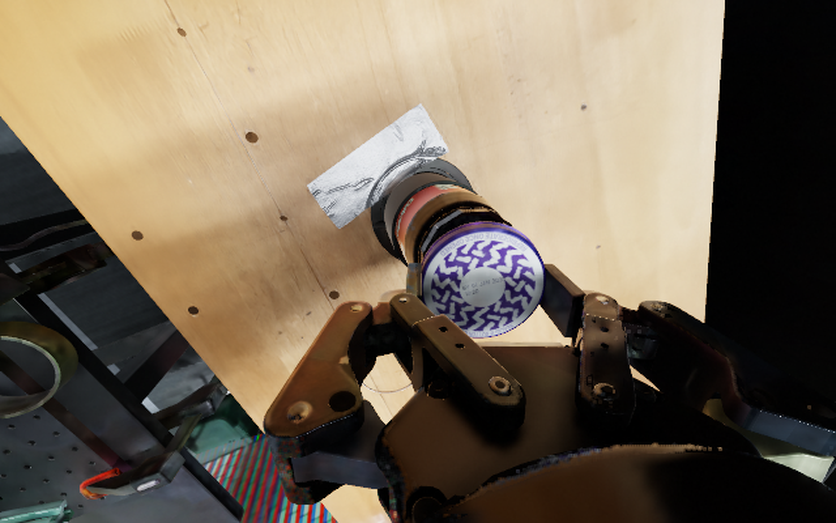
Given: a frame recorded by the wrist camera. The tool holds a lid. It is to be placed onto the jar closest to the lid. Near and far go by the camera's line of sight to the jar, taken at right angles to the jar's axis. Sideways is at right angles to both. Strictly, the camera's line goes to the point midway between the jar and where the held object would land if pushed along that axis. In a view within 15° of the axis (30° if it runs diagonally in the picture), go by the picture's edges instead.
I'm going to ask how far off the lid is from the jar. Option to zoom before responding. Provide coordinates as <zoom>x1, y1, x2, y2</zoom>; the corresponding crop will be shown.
<zoom>380, 180, 600, 400</zoom>
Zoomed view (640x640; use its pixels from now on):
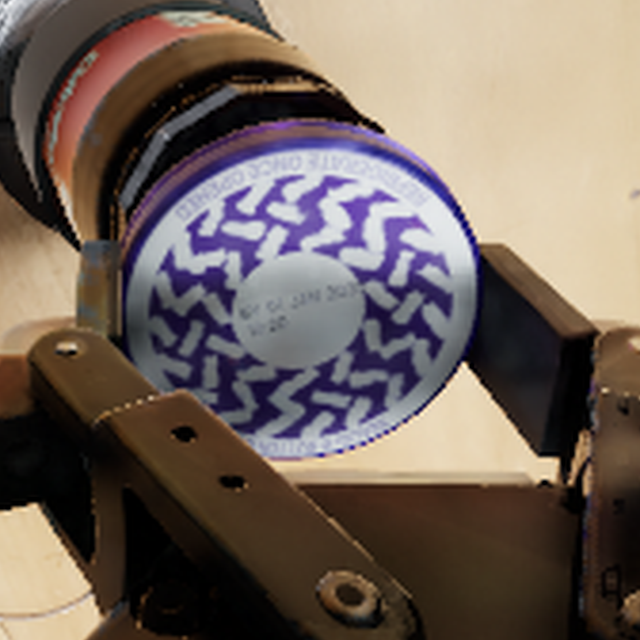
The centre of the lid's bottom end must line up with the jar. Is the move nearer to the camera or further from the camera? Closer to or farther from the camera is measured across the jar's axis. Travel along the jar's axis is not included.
nearer
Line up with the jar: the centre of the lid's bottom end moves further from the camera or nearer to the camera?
nearer
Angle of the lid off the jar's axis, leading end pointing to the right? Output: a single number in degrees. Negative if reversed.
11
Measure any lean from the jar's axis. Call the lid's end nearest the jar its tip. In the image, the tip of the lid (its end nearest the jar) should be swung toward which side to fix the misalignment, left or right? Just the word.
left
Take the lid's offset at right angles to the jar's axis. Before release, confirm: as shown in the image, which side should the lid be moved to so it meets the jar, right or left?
Right
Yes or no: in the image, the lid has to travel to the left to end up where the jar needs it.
No
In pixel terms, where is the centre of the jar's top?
(271, 237)
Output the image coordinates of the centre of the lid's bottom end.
(290, 290)
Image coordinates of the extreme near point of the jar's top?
(174, 132)
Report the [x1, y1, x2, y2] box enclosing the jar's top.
[125, 89, 410, 370]
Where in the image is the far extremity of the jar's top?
(355, 329)
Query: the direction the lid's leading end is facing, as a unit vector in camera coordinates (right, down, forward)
[0.01, -0.42, 0.91]
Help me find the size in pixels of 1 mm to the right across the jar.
5.1
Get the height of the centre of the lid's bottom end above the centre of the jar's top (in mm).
12.9
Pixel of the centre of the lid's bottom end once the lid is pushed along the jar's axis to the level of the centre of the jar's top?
(266, 264)
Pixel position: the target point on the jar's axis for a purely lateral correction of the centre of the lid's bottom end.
(295, 262)
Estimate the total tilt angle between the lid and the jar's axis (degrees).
12
